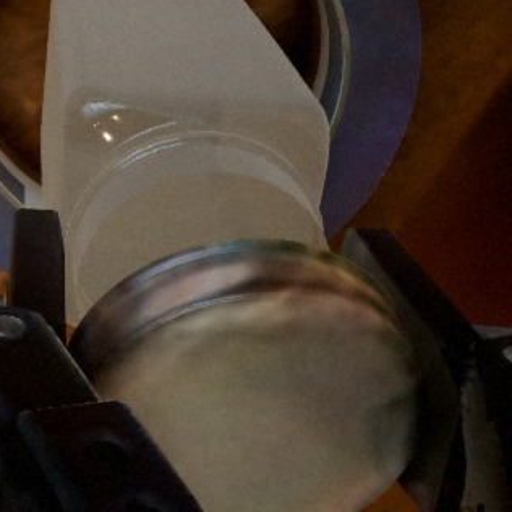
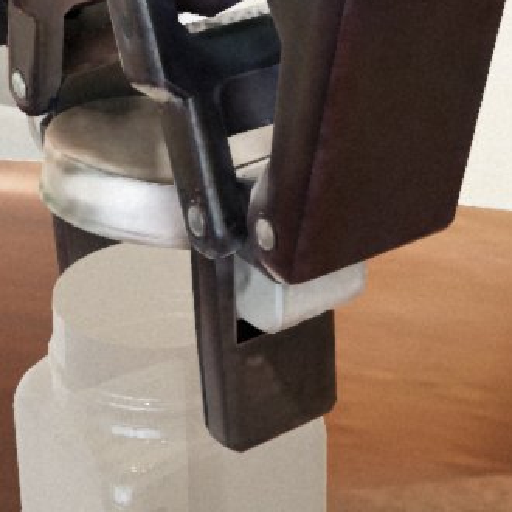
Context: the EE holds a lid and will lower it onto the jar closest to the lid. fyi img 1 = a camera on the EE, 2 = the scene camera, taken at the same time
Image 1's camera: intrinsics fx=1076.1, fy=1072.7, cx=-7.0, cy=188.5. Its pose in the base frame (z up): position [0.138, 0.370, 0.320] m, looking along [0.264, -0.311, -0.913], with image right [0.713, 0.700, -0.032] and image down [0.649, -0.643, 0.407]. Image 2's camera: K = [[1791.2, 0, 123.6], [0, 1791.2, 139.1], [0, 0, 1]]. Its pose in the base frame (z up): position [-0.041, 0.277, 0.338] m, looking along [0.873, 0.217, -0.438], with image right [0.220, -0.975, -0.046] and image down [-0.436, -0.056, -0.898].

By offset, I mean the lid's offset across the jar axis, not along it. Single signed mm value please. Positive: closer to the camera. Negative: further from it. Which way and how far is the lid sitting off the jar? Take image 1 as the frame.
-5

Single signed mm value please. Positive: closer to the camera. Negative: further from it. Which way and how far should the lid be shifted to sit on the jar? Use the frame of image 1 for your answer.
5

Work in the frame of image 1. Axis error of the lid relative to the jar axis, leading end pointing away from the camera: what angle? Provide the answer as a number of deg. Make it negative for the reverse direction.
-9
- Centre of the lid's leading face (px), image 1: [231, 376]
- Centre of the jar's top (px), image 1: [204, 289]
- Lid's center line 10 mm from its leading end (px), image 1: [246, 431]
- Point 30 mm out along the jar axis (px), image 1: [241, 415]
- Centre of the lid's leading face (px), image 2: [176, 197]
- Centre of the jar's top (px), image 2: [161, 288]
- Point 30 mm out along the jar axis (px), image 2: [154, 126]
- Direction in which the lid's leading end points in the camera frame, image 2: [-0.06, 0.94, 0.34]
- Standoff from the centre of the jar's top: 15 mm
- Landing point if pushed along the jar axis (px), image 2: [179, 276]
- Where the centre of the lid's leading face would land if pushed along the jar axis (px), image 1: [213, 317]

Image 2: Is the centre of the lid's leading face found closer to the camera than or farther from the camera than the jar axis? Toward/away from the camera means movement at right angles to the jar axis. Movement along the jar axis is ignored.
Farther
